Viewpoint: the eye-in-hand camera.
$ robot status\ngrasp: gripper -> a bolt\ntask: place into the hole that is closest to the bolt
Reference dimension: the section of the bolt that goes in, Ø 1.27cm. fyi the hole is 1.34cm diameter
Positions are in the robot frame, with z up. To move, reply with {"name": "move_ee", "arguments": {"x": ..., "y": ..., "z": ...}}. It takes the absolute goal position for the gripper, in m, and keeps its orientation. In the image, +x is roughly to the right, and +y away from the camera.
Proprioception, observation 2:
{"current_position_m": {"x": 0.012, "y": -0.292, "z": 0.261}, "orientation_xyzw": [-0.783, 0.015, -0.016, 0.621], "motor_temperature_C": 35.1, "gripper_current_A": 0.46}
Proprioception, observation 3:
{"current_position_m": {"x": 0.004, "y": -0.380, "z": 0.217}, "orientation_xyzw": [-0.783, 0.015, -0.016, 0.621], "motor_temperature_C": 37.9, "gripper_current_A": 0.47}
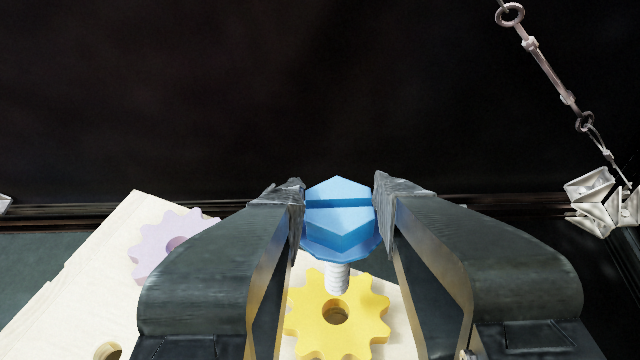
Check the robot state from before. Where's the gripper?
{"x": 0.004, "y": -0.380, "z": 0.217}
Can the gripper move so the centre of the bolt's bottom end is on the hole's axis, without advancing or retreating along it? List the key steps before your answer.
Now at {"x": 0.004, "y": -0.380, "z": 0.217}
Move by {"x": -0.001, "y": -0.004, "z": 0.000}
x: 0.004 - 0.001 = 0.003
y: -0.380 - 0.004 = -0.384
z: 0.217 + 0.000 = 0.217
Answer: {"name": "move_ee", "arguments": {"x": 0.003, "y": -0.384, "z": 0.217}}
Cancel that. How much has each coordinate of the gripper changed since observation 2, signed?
{"x": -0.008, "y": -0.088, "z": -0.044}
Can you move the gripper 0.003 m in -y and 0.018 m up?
{"name": "move_ee", "arguments": {"x": 0.004, "y": -0.383, "z": 0.235}}
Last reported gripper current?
0.47 A
